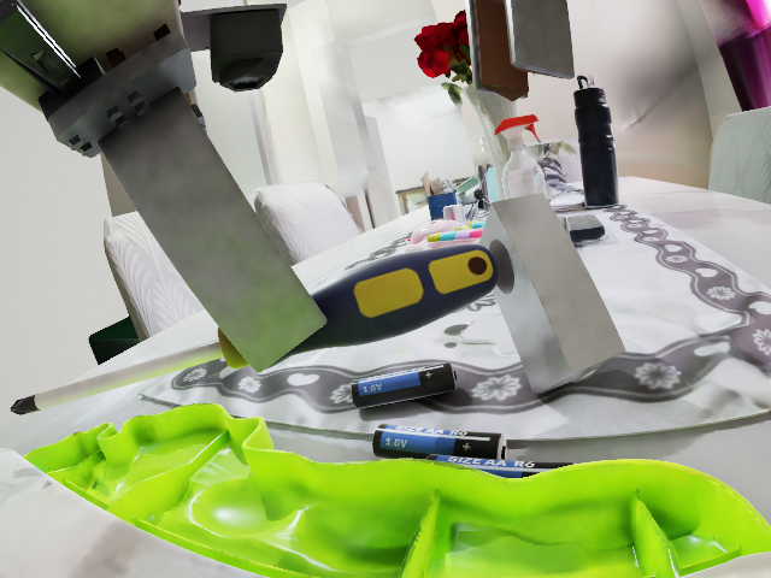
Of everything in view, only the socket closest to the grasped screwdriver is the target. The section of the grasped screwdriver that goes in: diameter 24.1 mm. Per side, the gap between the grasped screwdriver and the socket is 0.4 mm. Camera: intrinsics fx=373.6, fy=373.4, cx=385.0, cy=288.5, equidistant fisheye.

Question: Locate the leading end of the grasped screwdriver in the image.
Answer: [485, 267]

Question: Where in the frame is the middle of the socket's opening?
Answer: [500, 266]

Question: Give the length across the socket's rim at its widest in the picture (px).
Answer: 56

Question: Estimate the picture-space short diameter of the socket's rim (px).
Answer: 22

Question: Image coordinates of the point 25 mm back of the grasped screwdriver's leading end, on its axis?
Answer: [435, 282]

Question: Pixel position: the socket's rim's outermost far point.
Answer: [490, 269]

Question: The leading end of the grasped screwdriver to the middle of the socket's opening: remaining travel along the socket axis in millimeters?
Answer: 9.0 mm

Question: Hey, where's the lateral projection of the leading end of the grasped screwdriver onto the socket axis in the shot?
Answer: [482, 271]

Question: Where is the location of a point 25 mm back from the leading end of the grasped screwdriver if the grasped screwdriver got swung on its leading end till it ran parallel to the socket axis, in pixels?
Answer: [430, 281]

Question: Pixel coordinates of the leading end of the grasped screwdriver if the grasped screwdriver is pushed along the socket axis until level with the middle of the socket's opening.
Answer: [504, 262]

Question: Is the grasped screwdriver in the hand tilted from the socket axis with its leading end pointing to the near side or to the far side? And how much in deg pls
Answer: 13° to the far side

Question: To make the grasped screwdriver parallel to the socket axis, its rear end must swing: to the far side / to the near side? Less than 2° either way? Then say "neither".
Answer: far side

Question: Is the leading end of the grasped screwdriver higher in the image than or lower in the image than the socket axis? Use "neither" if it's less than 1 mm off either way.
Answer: higher

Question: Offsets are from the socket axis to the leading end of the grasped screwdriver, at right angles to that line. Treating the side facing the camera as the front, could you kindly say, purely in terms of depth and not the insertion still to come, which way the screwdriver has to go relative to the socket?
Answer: Toward the back

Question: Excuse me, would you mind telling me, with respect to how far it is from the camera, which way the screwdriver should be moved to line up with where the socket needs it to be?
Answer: Farther from the camera
